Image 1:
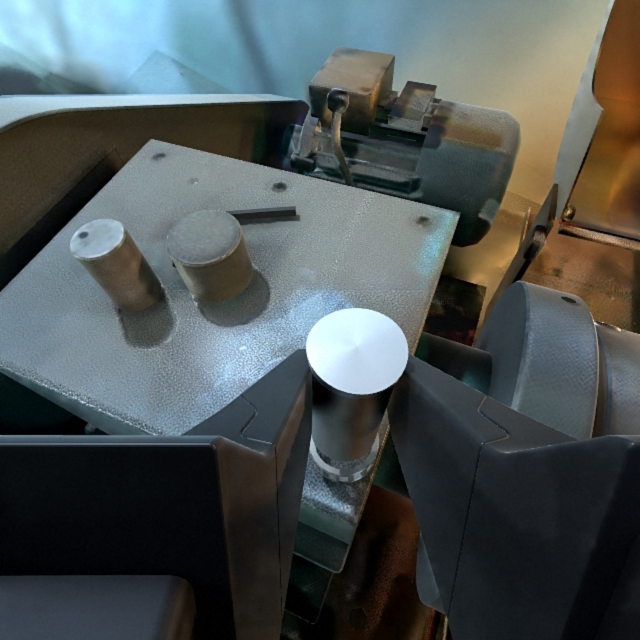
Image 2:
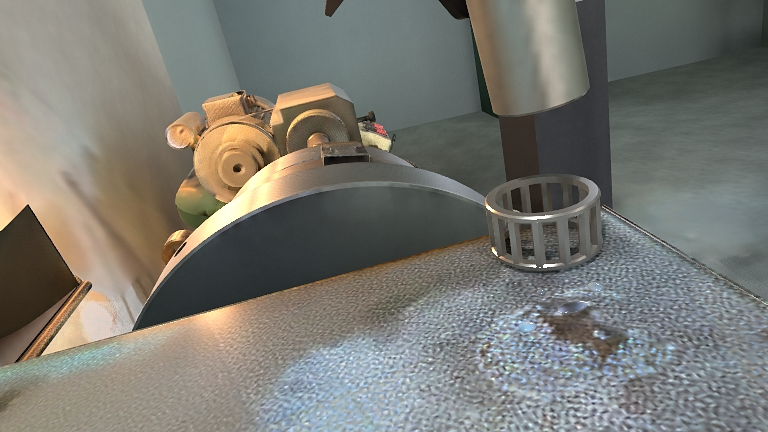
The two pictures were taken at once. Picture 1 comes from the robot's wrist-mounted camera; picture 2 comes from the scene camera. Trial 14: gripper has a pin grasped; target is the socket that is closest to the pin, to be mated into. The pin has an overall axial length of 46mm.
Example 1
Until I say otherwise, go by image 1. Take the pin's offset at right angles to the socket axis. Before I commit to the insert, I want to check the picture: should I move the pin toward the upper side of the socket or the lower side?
Move it toward the upper side in the picture.

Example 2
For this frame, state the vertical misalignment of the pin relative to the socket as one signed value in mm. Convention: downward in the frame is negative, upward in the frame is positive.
-2.6 mm

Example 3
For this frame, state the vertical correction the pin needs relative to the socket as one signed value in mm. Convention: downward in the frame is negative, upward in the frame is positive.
+2.6 mm

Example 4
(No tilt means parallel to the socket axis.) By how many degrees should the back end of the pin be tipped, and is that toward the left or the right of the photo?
4°, toward the left.

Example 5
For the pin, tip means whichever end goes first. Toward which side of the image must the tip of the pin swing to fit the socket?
Right

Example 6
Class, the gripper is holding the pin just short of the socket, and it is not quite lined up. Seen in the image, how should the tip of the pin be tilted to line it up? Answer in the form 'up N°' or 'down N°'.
up 5°

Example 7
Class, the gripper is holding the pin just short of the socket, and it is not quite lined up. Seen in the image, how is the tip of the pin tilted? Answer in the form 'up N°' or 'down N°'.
down 5°

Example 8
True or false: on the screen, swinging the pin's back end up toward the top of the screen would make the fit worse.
True
